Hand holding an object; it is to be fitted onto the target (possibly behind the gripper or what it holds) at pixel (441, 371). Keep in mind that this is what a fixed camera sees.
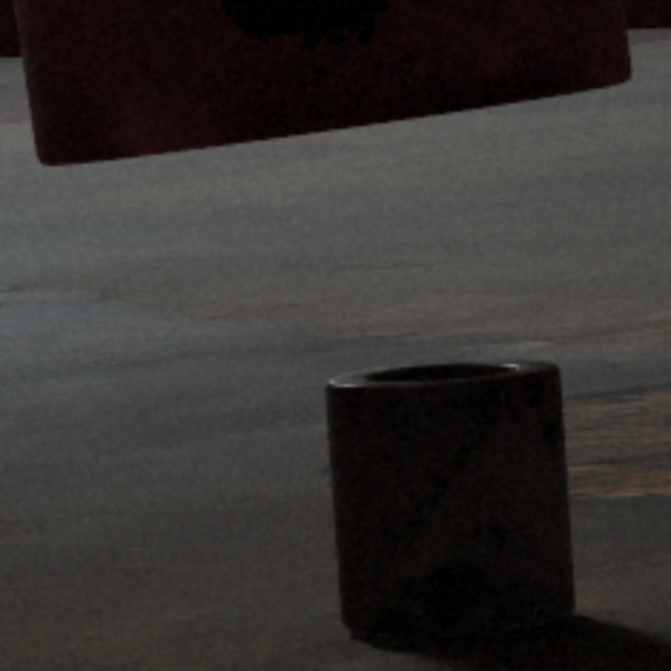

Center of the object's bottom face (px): [335, 124]
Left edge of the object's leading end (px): [38, 167]
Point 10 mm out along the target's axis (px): [435, 287]
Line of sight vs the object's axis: 89°
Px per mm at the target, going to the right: 8.5
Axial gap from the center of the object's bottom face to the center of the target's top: 29.7 mm
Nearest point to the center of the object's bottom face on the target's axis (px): [424, 118]
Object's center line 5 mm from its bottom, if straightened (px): [332, 81]
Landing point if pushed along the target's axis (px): [353, 377]
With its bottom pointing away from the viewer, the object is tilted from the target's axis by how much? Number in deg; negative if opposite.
-2
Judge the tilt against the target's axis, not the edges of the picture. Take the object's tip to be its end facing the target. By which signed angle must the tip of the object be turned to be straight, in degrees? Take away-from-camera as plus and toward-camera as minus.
+2°
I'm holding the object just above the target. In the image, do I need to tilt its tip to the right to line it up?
No
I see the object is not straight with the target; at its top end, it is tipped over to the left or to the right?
It is tipped to the left.
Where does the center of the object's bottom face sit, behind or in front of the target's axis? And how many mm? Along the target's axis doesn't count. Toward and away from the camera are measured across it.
Unclear from this view: probably between 4.0 mm in front and 10.0 mm behind. I'd look again from closer, or from another side.
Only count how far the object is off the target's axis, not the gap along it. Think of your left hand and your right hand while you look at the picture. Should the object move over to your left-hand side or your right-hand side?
It should move over to the right-hand side.
